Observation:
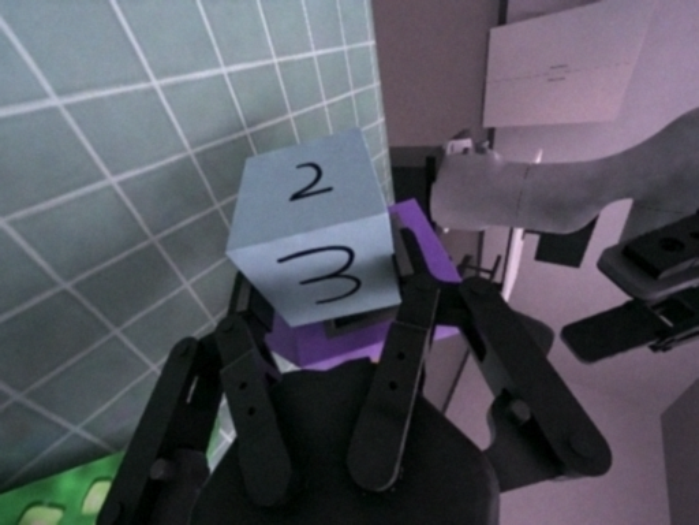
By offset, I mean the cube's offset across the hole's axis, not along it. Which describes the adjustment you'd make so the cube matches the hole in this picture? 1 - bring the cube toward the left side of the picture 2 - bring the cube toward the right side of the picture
2
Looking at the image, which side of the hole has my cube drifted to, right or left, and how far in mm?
Left, 17.5 mm
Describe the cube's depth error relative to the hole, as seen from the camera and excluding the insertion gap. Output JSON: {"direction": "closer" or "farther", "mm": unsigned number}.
{"direction": "closer", "mm": 6.5}
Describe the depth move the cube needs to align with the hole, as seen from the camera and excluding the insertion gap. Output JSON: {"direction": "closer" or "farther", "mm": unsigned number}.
{"direction": "farther", "mm": 6.5}
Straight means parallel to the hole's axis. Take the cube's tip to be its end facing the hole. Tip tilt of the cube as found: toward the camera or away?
As found, the tip is tilted 6° toward the camera.
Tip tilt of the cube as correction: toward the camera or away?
As correction, the tip should be tilted 6° away from the camera.
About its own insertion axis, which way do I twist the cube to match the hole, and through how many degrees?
Counterclockwise, through 7 degrees.
